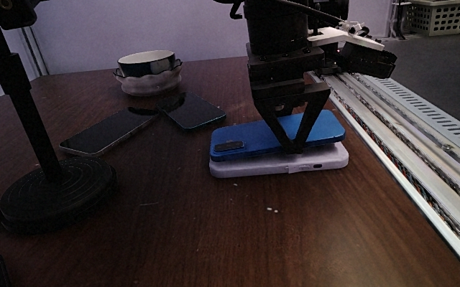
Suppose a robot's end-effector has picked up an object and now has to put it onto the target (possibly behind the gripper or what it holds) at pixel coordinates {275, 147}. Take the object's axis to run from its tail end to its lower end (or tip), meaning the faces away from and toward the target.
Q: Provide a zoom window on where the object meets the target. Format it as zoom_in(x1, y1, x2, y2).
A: zoom_in(160, 17, 430, 287)
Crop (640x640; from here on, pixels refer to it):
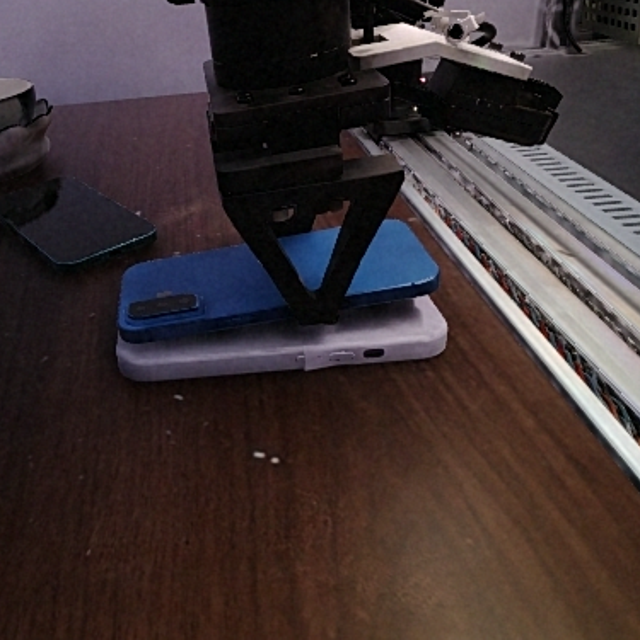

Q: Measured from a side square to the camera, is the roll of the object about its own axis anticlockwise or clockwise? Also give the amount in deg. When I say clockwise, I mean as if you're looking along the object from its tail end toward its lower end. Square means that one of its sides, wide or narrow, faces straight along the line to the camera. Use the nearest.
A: anticlockwise, 2.8 degrees
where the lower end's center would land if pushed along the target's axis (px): [270, 303]
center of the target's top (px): [272, 308]

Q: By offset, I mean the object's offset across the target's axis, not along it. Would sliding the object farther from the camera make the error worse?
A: Yes

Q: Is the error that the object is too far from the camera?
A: Yes
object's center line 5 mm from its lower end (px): [268, 275]

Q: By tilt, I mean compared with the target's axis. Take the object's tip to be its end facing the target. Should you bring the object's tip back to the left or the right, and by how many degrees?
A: The left, 6.0°
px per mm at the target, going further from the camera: 1.0
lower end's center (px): [269, 284]
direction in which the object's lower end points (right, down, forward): [0.20, 0.86, 0.47]
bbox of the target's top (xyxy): [114, 261, 457, 363]
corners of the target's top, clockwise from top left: [122, 286], [405, 261], [457, 334], [114, 363]

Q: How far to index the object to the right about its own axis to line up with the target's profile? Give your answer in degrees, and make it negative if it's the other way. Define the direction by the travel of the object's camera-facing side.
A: 1.0
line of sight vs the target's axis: 60.5 degrees
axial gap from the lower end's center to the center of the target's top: 10 mm

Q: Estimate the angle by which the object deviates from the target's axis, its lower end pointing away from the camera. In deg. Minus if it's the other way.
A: 1.0

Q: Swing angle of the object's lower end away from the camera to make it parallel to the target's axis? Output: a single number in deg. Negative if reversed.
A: -1.0
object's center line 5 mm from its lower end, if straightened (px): [269, 275]
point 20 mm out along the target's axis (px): [271, 271]
